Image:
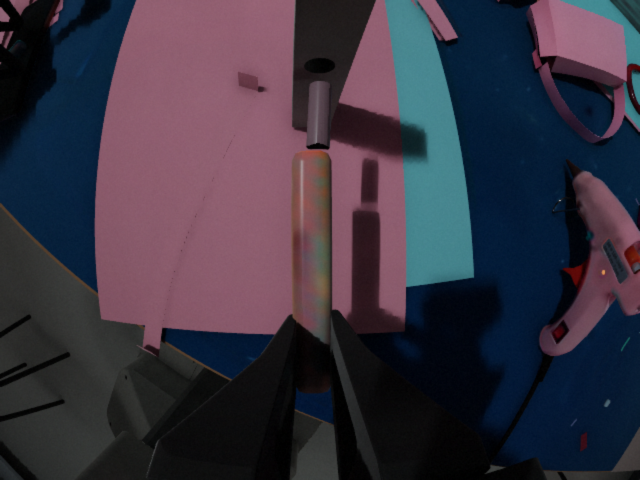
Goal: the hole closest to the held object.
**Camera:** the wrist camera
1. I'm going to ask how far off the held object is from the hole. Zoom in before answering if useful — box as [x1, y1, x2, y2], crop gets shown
[230, 0, 380, 150]
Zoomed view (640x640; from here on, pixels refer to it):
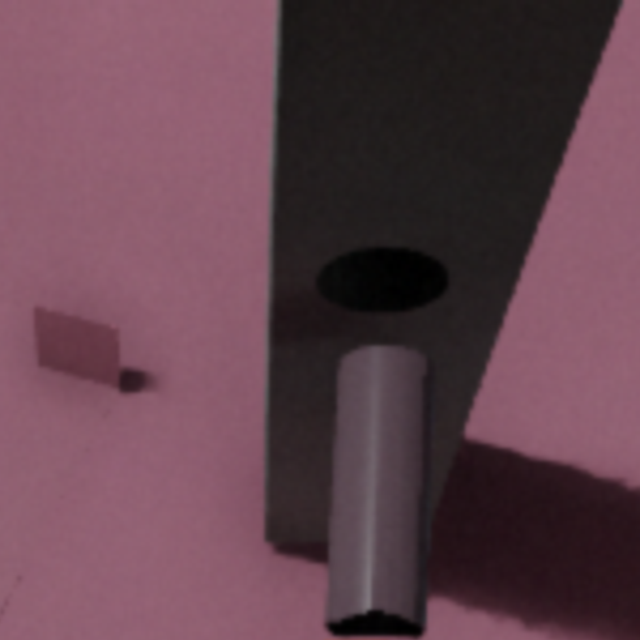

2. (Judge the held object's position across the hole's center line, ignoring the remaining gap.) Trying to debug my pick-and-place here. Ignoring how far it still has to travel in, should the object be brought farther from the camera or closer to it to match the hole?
Closer

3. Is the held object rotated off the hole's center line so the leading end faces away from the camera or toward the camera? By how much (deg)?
1° toward

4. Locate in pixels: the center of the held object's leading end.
(386, 365)

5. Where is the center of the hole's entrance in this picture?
(382, 281)

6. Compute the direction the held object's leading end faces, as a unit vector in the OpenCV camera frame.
[0.00, -1.00, -0.03]

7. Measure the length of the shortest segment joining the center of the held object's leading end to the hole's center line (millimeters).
2.6
